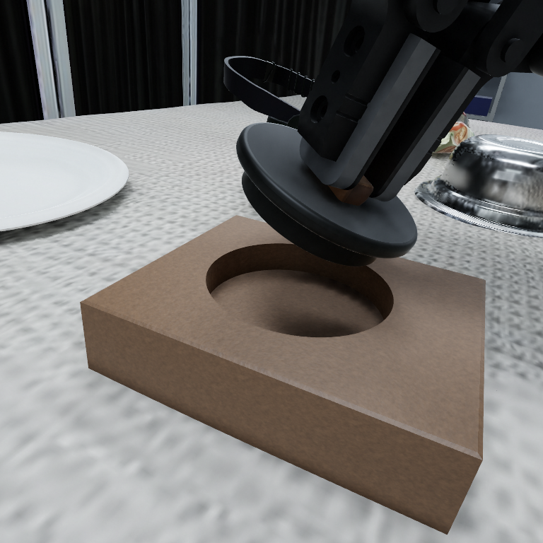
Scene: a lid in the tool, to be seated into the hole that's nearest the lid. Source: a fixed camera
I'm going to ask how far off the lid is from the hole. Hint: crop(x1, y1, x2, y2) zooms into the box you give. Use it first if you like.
crop(180, 130, 510, 460)
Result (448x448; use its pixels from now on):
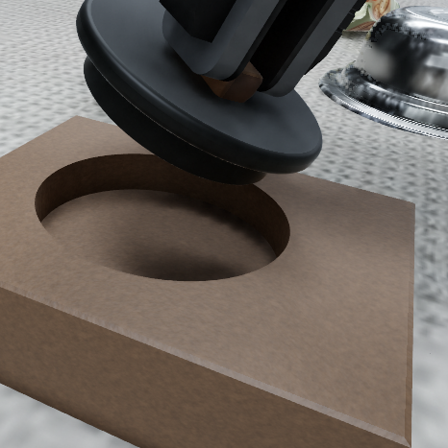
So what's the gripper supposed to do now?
Tilt the lid's tail end 23 degrees left and 7 degrees away from the camera, pivoting on its bottom. Move the lid 0.8 mm left and 2.7 mm towards the camera. Then push it straight in.
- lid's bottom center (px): (179, 111)
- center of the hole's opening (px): (162, 205)
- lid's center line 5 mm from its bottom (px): (190, 93)
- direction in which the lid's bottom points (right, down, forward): [-0.46, 0.70, 0.54]
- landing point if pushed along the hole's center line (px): (166, 200)
